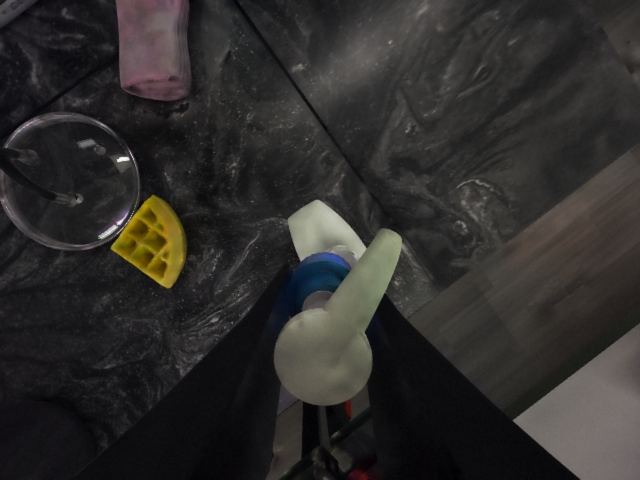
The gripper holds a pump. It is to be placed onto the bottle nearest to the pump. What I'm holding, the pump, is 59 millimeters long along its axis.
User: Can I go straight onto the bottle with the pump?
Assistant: No. Swing the pump's rear end 3.8° to the right and 3.1° toward the top of the picture, pivoting on its leading end. Move the pump 13.5 mm to the right and 1.3 mm toward the top of the picture. Then guide it straight on.
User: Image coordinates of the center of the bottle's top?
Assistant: (341, 267)
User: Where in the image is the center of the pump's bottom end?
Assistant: (323, 282)
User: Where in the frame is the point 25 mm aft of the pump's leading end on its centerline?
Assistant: (323, 302)
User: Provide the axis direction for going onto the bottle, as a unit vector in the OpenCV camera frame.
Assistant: [-0.05, -0.05, 1.00]
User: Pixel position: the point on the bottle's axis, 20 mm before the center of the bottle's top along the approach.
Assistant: (347, 273)
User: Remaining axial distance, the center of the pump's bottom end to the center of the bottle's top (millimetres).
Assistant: Unclear from nearly end-on: probably 28 to 43 mm. A side view would help.
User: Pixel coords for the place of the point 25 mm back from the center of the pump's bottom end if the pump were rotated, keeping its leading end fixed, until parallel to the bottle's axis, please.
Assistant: (328, 298)
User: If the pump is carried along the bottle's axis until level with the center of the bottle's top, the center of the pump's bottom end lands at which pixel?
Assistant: (320, 269)
